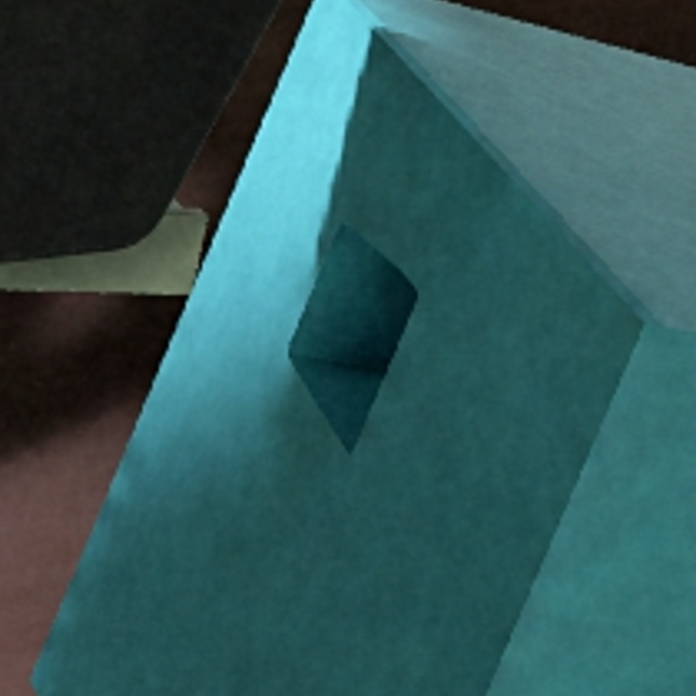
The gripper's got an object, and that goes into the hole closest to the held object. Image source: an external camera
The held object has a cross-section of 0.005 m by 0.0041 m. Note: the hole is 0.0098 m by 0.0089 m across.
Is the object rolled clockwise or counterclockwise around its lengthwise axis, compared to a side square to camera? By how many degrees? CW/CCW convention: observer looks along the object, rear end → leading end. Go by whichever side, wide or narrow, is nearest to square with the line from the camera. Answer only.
Clockwise, 18°
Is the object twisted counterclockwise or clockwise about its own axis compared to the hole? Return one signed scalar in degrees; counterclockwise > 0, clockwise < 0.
+8
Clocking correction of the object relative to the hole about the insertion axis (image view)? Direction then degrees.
CW 8 deg
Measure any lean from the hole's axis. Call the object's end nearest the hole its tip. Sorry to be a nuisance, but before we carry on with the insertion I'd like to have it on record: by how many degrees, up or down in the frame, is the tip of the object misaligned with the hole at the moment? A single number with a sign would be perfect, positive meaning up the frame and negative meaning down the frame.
+8°
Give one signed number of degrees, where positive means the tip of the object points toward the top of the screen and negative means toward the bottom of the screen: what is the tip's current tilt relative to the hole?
8
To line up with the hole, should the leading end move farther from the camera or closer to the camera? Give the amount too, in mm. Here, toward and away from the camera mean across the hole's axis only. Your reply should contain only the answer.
Closer, 3.6 mm
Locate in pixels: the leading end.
(182, 238)
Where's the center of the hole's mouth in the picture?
(349, 326)
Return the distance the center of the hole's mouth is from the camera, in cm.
14.8 cm
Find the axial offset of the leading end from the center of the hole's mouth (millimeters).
8.5 mm
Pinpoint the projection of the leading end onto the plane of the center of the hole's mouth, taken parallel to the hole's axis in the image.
(327, 269)
